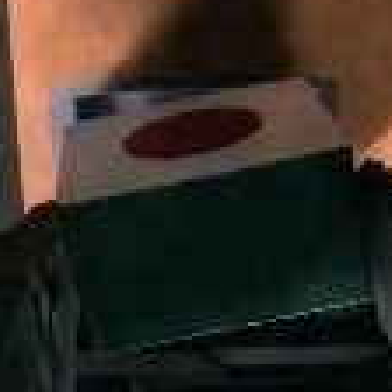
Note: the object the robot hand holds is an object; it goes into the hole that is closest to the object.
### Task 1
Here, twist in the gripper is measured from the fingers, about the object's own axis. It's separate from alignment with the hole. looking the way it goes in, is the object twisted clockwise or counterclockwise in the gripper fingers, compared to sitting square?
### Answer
counterclockwise
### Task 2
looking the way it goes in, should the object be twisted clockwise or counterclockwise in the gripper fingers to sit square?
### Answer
clockwise
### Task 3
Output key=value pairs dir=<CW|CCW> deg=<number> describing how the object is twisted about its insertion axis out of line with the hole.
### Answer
dir=CCW deg=10
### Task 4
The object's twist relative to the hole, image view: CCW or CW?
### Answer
CCW
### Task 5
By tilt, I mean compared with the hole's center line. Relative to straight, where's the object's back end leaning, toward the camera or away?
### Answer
It's leaning toward the camera.
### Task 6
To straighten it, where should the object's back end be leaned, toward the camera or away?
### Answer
It should be leaned away from the camera.
